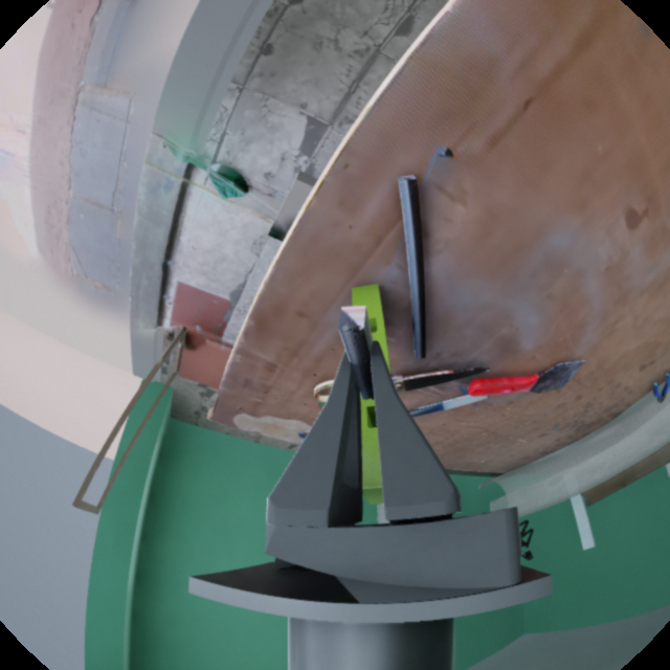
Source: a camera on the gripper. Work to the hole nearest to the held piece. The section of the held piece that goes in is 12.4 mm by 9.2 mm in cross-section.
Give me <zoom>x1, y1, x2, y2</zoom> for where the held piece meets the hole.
<zoom>310, 300, 460, 450</zoom>
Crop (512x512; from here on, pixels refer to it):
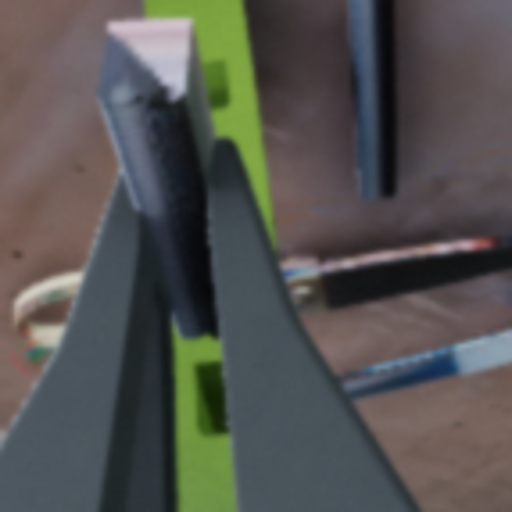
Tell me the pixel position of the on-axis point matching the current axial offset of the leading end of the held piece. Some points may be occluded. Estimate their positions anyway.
(205, 305)
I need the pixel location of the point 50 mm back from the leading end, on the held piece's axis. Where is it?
(156, 92)
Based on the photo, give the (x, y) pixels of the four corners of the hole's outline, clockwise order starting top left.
(194, 363), (257, 356), (263, 430), (198, 437)
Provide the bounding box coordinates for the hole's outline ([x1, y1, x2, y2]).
[194, 356, 263, 437]
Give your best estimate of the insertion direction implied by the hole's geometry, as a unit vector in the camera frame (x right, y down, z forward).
[0.22, 0.65, 0.73]
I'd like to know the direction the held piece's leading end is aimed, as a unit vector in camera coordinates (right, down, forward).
[0.21, 0.62, 0.76]
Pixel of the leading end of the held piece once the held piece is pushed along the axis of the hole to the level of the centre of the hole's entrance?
(231, 396)
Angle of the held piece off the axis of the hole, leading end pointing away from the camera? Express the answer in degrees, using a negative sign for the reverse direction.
2
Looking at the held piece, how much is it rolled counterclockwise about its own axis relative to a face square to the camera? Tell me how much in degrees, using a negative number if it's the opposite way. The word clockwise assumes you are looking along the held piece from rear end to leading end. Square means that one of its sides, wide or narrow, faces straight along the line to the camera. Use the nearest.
-16
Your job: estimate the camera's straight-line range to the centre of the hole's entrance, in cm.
18.5 cm
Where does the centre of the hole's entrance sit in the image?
(228, 396)
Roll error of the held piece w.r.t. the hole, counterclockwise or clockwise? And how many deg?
Clockwise, 8 degrees
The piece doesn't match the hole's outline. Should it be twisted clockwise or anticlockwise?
anticlockwise
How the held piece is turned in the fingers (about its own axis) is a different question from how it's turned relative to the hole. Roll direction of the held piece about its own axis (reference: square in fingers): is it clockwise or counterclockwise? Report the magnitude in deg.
Clockwise, 7 degrees
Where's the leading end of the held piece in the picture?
(209, 305)
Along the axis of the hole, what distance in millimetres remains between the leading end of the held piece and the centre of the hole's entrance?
31.8 mm
